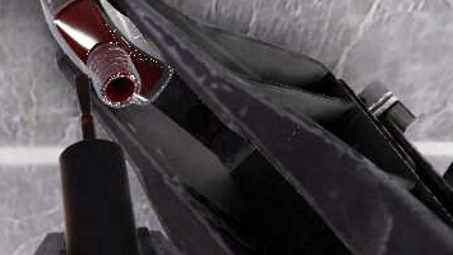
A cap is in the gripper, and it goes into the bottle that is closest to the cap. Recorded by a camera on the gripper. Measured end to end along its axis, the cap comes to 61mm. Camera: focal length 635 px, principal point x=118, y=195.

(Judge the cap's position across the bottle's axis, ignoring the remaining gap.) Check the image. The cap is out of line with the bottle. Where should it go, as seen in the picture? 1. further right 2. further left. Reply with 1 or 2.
1
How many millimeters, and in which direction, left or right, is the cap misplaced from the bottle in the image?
8.2 mm, left
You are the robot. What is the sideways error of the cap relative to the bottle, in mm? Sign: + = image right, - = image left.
-8.2 mm
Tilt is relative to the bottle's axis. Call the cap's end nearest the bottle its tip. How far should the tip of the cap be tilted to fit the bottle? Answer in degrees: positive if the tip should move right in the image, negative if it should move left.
-8°
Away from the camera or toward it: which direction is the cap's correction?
Away from the camera.
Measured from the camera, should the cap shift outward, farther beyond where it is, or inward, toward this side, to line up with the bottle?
Outward
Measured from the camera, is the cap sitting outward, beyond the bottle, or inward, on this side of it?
Inward
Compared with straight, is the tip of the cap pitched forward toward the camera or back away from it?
The tip is pitched forward toward the camera.
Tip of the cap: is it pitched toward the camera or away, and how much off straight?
Toward, 14°
